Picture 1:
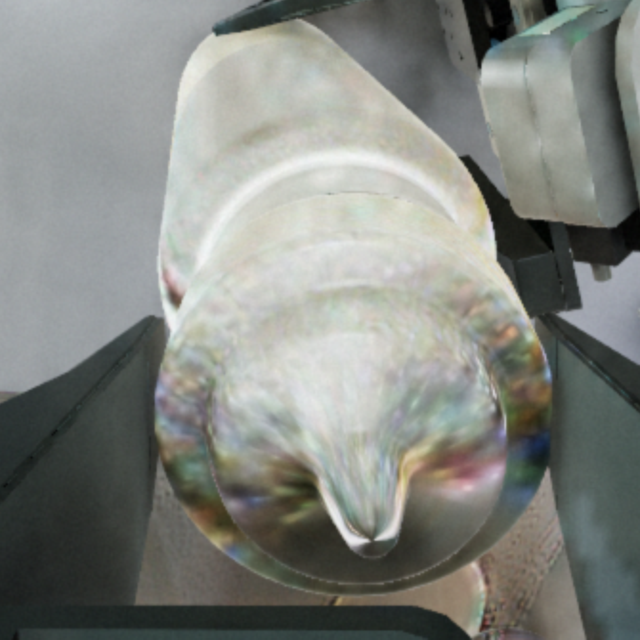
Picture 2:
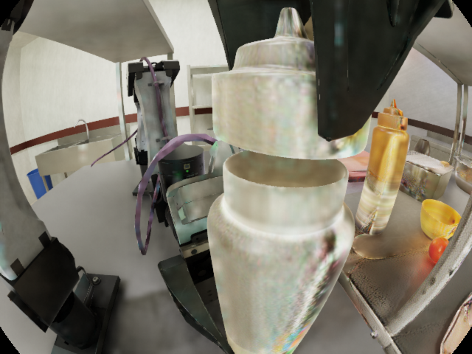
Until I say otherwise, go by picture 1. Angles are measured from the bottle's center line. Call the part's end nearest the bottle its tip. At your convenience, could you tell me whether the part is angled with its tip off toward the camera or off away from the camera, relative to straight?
Away

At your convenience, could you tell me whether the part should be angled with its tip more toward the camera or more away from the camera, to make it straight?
Toward

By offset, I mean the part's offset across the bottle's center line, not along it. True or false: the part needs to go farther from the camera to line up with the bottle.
True

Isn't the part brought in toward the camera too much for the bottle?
Yes

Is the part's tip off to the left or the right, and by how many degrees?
The right, 7°

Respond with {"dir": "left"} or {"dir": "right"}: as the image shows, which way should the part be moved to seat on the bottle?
{"dir": "right"}

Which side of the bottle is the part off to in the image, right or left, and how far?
Left, 2.2 mm

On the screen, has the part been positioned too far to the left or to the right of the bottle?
It has been positioned too far to the left.
